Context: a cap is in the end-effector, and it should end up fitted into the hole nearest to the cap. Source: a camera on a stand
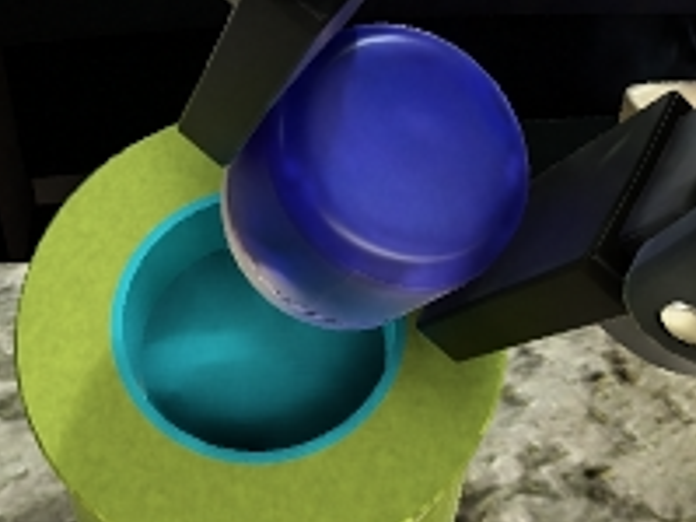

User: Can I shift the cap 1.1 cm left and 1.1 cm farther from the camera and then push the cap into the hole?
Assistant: No. That move goes the wrong way. Swing the cap's back end 17° left and 11° farther from the camera, pivoting on its leading end. Move the cap 1.1 cm left and 1.1 cm closer to the camera. Then guide it straight in.
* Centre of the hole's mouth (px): (257, 316)
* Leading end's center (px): (340, 209)
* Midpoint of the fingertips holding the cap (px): (362, 184)
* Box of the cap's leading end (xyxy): [220, 96, 449, 331]
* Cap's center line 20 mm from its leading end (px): (402, 154)
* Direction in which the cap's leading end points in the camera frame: [-0.20, 0.29, 0.94]
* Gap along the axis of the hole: 0.8 cm
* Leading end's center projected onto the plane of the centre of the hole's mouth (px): (338, 237)
